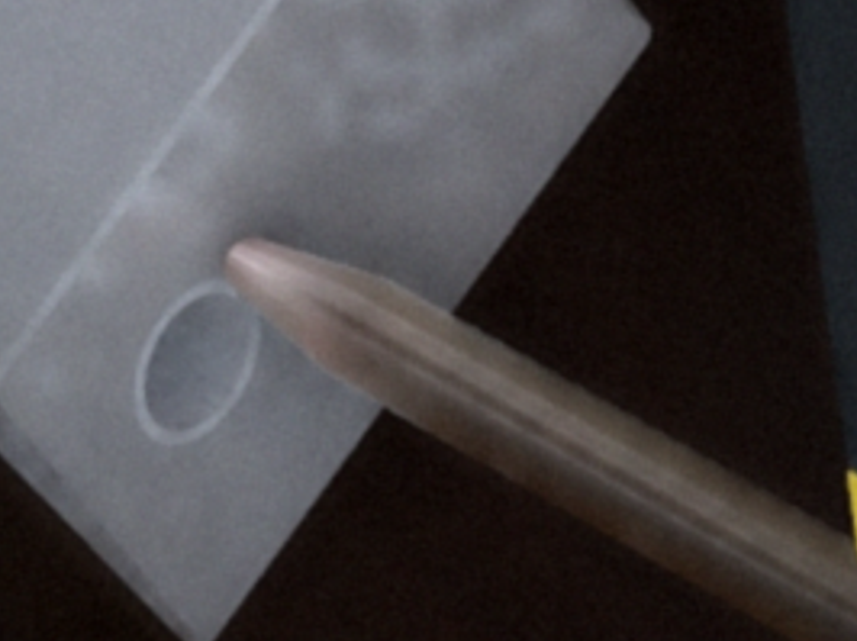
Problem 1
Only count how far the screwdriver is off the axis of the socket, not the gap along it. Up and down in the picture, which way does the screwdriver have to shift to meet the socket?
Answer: Down
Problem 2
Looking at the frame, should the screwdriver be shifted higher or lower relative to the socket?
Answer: Lower
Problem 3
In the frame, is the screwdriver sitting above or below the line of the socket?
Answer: Above
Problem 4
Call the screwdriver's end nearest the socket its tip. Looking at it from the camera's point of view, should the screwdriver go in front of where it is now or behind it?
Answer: behind
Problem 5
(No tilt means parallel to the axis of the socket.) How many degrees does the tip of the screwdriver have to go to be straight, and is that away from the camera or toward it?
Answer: 8°, toward the camera
